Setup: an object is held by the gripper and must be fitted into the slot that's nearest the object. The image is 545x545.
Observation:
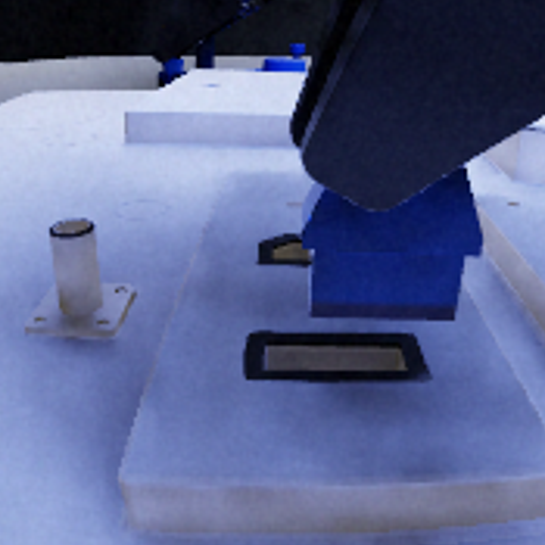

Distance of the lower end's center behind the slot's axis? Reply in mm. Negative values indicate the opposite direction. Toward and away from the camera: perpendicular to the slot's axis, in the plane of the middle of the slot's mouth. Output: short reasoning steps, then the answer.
Lower end at (380, 307), slot at (334, 355)
Gap along the axis ≈ 8.3 mm
Pushed straight in, it lands at (375, 360)
Its miss has a component of 2.3 px toward the viewer
Scale that way ≈ 3.96 px/mm
Offset = 2.3 / 3.96 = 0.6 mm
So: -0.6

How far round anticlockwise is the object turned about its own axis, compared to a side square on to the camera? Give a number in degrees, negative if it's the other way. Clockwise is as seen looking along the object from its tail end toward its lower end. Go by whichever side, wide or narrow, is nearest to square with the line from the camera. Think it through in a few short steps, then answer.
Across its lower end, its midline runs from (308, 305) to (449, 308)
Square to the camera, that would run from (309, 299) to (451, 314)
So it's rolled about 10° anticlockwise
So: 10

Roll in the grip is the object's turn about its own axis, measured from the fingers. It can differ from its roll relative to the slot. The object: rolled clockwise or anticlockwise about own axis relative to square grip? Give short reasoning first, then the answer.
Across its lower end, its midline runs from (308, 305) to (449, 308)
Square in the fingers, that would run from (309, 308) to (447, 305)
So it's rolled about 6° clockwise
So: clockwise

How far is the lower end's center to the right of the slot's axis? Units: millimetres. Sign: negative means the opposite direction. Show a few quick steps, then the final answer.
Lower end at (380, 307), slot at (334, 355)
Gap along the axis ≈ 8.3 mm
Pushed straight in, it lands at (375, 360)
Its miss has a component of 41.0 px to the right
Scale that way ≈ 7.37 px/mm
Offset = 41.0 / 7.37 = 5.6 mm
So: 5.6

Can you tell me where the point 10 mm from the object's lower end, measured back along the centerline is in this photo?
(388, 234)

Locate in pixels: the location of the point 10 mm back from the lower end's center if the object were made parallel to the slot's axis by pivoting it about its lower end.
(387, 234)

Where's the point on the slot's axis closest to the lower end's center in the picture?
(337, 301)

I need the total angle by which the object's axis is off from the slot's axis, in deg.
1
